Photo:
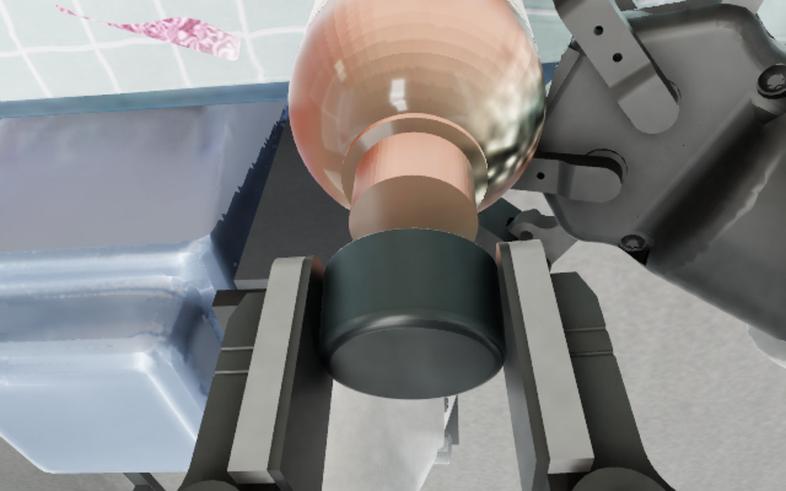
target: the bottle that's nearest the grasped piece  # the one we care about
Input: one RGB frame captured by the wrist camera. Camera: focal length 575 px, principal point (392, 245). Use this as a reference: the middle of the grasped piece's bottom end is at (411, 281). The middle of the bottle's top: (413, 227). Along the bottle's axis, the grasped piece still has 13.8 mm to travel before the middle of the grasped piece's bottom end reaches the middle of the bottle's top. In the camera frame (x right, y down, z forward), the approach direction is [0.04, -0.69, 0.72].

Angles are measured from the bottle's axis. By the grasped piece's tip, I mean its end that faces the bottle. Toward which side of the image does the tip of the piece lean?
Left
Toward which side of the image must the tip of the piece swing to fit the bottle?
Right
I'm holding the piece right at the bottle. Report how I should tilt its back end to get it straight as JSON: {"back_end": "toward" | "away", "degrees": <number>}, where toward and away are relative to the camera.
{"back_end": "toward", "degrees": 9}
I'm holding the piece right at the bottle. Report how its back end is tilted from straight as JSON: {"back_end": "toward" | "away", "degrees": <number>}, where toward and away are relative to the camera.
{"back_end": "away", "degrees": 9}
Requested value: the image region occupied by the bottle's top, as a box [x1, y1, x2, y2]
[348, 175, 478, 272]
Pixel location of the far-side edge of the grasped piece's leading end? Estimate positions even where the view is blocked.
(409, 323)
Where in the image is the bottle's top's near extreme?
(414, 174)
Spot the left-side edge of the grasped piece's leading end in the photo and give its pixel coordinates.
(324, 281)
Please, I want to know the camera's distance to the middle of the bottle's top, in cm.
11.1 cm
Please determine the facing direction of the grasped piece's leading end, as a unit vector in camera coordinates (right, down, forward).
[0.01, -0.80, 0.60]
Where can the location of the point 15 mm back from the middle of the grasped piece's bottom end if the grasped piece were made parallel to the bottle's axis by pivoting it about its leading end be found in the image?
(409, 350)
